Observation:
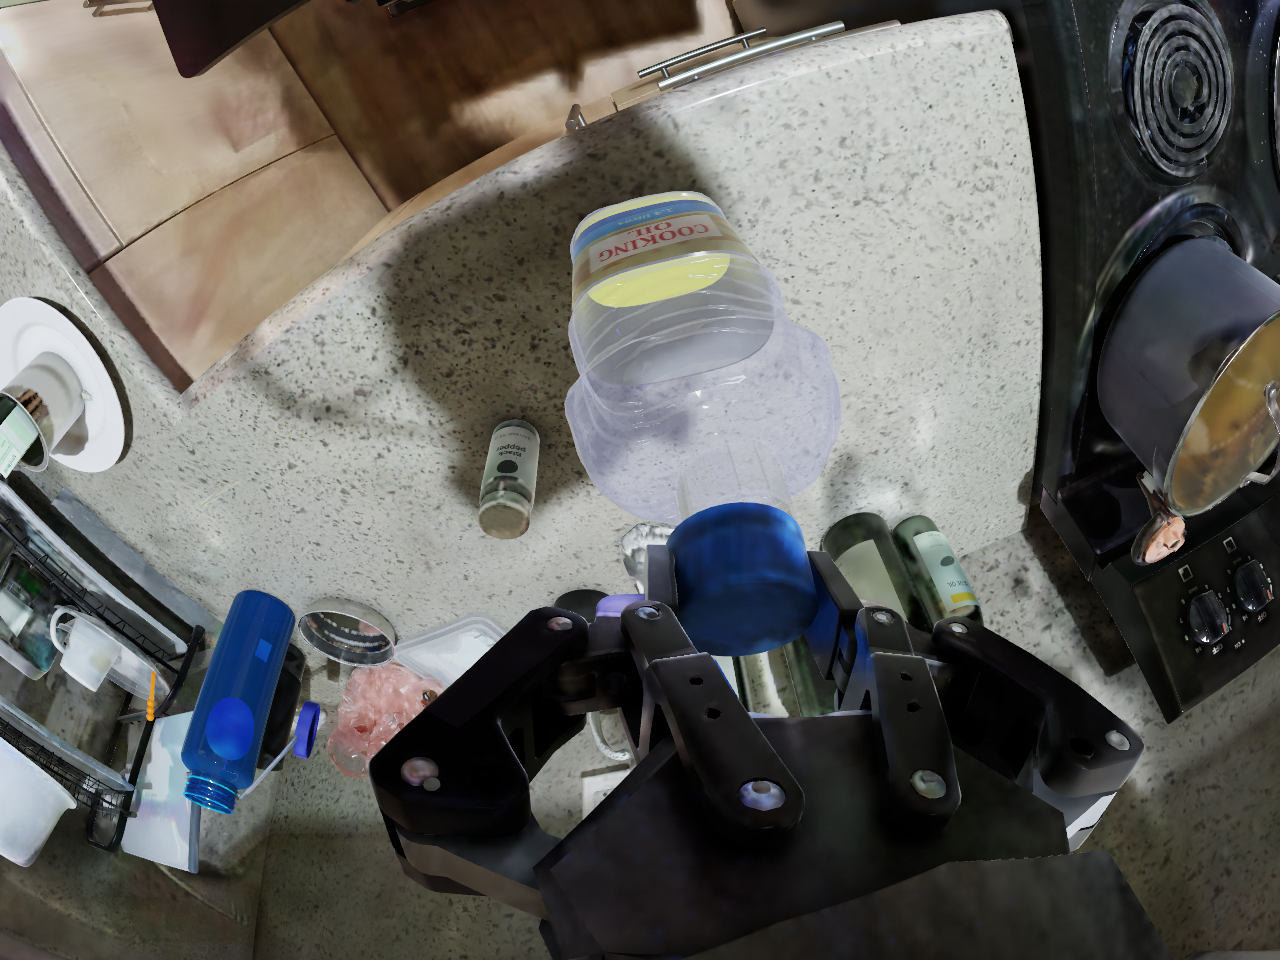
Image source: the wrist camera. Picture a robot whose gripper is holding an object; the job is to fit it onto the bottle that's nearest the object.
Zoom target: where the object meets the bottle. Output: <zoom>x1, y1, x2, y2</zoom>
<zoom>560, 390, 850, 680</zoom>
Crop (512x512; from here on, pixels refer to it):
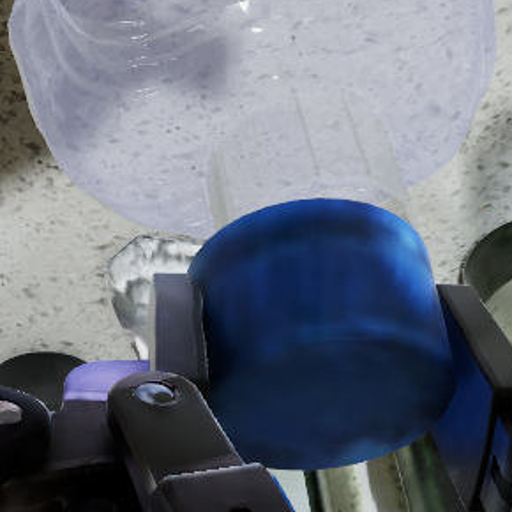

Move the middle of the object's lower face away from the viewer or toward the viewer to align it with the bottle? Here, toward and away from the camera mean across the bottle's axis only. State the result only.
Away

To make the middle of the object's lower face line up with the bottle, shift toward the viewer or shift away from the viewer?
Away

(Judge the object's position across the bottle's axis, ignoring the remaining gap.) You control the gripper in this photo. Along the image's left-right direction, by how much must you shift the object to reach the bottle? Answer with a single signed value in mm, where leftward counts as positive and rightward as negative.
-4 mm

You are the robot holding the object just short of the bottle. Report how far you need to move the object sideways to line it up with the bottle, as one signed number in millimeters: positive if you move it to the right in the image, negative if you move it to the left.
+4 mm

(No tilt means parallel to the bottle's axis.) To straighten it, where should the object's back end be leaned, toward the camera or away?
It should be leaned toward the camera.

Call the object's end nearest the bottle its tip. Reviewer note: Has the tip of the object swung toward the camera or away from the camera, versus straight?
The tip has swung 3° toward the camera.

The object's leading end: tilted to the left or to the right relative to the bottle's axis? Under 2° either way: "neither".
Right

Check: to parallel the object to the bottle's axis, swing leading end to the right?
No

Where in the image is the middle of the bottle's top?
(322,249)

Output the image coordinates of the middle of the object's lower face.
(306,275)

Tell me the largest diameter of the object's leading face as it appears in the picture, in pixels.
245

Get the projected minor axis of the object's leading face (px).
147

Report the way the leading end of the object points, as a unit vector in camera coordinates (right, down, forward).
[-0.01, -0.73, 0.69]

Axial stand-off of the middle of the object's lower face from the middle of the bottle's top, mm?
8 mm

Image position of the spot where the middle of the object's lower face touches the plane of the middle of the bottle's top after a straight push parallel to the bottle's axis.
(298,240)
